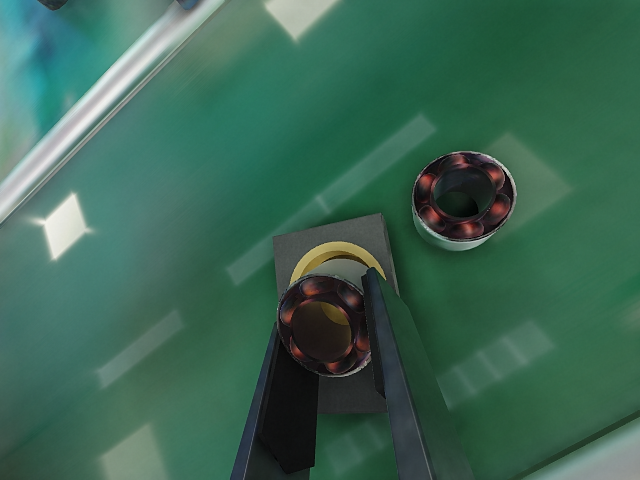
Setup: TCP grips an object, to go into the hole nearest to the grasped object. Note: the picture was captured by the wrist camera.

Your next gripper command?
Tilt the object's rear end 18° toward the top of the picture, pivoting on its leading end. Move the object 6.3 mm to the left and 4.7 mm toward the top of the picture. Then push it straight in.
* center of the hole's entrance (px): x=335, y=292
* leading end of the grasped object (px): x=343, y=301
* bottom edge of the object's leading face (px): x=347, y=342
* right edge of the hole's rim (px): x=378, y=291
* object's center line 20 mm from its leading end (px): x=332, y=315
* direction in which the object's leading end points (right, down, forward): [0.32, -0.13, 0.94]
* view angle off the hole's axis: 16°
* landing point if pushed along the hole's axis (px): x=347, y=300
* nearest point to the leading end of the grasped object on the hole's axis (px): x=332, y=291
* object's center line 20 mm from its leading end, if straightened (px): x=332, y=301
